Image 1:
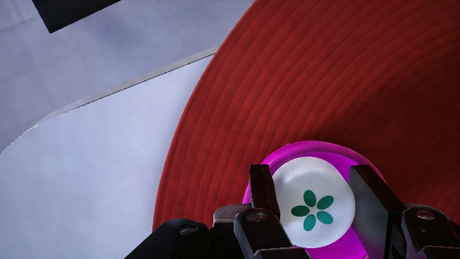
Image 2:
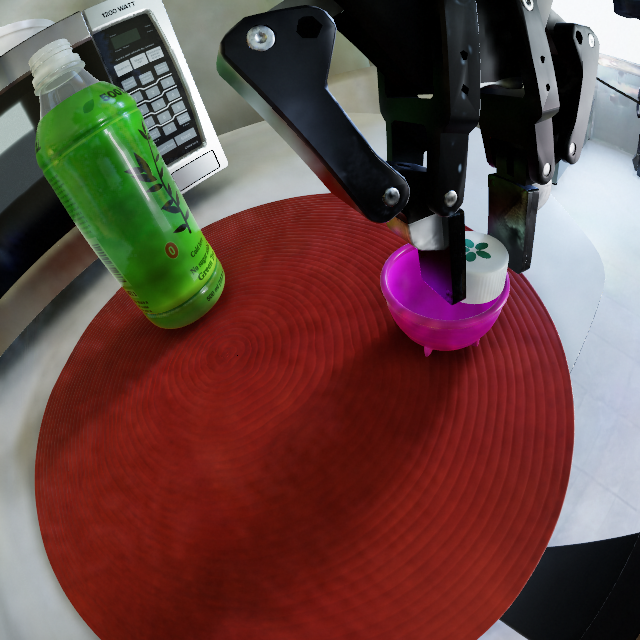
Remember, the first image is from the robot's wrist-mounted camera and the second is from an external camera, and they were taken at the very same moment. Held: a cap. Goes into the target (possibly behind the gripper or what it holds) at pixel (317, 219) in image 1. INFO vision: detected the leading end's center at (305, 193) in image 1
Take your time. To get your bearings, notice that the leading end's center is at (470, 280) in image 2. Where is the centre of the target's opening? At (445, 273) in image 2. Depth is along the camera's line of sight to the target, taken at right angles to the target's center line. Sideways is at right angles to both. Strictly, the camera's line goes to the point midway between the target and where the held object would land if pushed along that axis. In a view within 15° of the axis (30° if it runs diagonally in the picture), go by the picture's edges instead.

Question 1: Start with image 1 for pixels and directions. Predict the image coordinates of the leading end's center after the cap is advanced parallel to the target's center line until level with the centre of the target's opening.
(304, 191)

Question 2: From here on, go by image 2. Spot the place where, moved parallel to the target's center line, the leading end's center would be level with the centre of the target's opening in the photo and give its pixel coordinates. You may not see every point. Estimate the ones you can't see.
(470, 283)

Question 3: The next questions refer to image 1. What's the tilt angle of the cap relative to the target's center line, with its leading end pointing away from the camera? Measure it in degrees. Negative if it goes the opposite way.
-1

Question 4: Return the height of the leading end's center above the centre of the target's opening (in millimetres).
1.8 mm

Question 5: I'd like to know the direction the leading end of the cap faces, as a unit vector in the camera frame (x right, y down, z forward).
[-0.02, -0.23, 0.97]

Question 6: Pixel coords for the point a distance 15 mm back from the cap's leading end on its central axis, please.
(313, 209)

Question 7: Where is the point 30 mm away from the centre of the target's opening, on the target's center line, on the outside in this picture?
(338, 256)

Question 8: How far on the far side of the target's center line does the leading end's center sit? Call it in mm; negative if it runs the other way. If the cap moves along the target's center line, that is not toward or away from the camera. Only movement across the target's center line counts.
-12.5

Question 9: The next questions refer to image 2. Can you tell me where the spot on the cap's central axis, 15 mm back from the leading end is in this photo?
(473, 251)

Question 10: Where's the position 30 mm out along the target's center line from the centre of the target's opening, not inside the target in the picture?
(446, 215)
